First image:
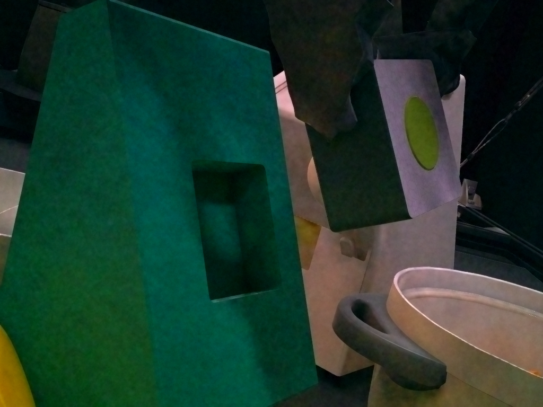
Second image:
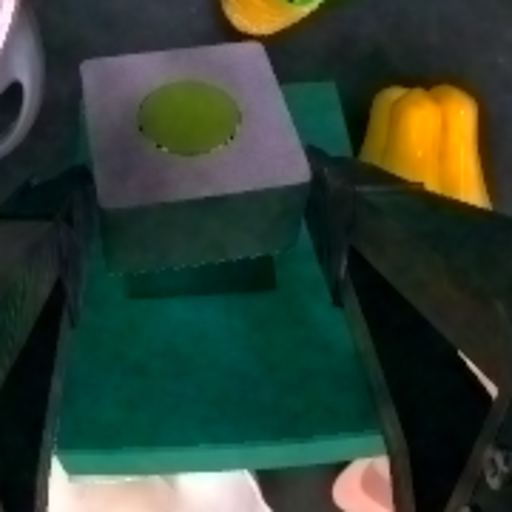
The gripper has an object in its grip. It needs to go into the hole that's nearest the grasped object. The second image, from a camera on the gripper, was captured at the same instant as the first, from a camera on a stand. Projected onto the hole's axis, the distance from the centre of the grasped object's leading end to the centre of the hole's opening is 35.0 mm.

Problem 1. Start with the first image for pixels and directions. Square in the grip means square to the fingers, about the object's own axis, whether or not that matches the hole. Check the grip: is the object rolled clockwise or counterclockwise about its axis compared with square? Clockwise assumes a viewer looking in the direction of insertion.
counterclockwise

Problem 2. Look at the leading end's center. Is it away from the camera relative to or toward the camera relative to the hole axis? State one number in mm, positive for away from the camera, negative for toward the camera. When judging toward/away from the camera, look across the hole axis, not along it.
+3.2

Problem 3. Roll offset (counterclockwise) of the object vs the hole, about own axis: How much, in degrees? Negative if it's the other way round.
+8.3

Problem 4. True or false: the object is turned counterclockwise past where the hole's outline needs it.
True

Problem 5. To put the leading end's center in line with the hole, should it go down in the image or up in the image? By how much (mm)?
down, 14.5 mm

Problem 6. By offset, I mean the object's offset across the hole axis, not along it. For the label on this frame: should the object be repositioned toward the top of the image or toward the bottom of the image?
Bottom

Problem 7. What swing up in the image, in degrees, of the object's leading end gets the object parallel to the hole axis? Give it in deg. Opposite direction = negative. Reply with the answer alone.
+1.2

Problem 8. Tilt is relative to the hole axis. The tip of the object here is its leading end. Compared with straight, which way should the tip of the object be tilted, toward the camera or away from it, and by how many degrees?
Toward the camera, 4.1°

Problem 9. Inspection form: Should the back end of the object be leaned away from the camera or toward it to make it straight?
The back end should be leaned 4.1° away from the camera.

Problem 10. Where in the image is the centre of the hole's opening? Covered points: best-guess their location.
[239, 228]

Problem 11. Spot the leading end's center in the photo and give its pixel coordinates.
[346, 151]

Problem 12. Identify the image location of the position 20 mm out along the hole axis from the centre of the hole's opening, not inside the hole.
[301, 217]

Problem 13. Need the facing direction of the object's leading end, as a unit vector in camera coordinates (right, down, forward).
[-0.81, 0.18, 0.56]

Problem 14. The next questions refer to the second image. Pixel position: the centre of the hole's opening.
[199, 230]

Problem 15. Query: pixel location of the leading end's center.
[186, 189]

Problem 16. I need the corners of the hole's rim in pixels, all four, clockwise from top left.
[125, 177], [266, 167], [282, 290], [122, 300]

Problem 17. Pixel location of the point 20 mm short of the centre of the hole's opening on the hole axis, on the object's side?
[195, 179]

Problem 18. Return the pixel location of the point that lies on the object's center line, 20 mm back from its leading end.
[188, 120]

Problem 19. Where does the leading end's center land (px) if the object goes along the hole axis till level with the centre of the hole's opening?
[195, 281]

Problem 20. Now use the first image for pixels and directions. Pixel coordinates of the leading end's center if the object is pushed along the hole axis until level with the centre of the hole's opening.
[235, 176]

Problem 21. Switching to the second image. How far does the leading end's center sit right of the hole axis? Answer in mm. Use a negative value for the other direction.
-2.0

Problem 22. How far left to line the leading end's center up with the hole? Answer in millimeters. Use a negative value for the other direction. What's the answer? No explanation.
-2.0

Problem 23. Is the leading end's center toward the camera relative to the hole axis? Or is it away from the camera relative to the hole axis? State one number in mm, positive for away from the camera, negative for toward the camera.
-14.8
